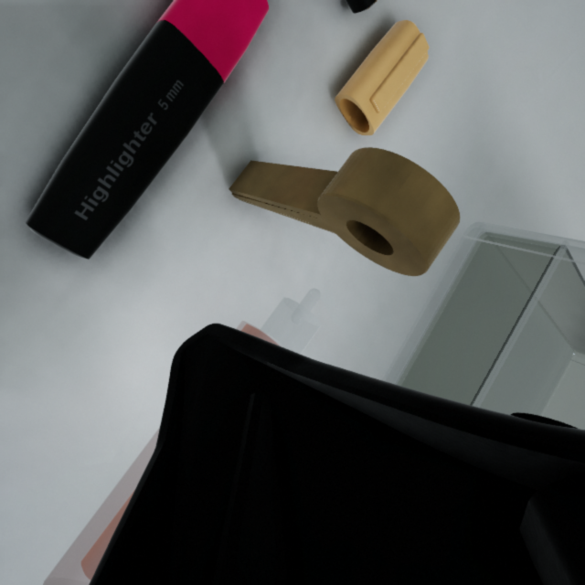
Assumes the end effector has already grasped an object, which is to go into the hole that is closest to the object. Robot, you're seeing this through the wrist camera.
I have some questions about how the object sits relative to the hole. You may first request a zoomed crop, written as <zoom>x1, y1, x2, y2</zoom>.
<zoom>220, 210, 400, 390</zoom>
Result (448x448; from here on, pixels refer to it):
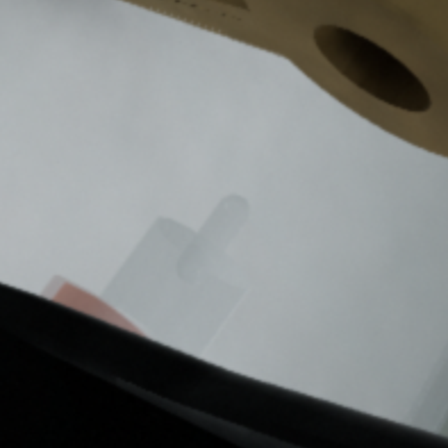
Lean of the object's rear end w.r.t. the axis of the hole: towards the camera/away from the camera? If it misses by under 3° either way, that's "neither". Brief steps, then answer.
If it were straight, the object would be seen about 81° from end-on
It's seen about 73° from end-on
Its rear end leans 81 - 73 = 8° towards the camera, so its leading end points away from the camera
Answer: towards
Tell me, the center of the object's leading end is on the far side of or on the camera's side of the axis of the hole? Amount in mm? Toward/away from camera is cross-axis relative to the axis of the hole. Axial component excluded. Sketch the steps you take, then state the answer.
Leading end at (243, 197), hole at (370, 69)
Gap along the axis ≈ 18.8 mm
Pushed straight in, it lands at (340, 61)
Its miss has a component of 10.7 px away from the camera
Scale that way ≈ 2.93 px/mm
Offset = 10.7 / 2.93 = 3.7 mm
Answer: far side, 3.7 mm
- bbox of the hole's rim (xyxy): [313, 25, 430, 112]
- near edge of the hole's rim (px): (385, 50)
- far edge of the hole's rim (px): (357, 86)
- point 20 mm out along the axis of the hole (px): (264, 219)
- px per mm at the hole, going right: 9.3
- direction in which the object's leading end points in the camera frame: [0.58, -0.77, 0.26]
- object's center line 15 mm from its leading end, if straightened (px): (162, 309)
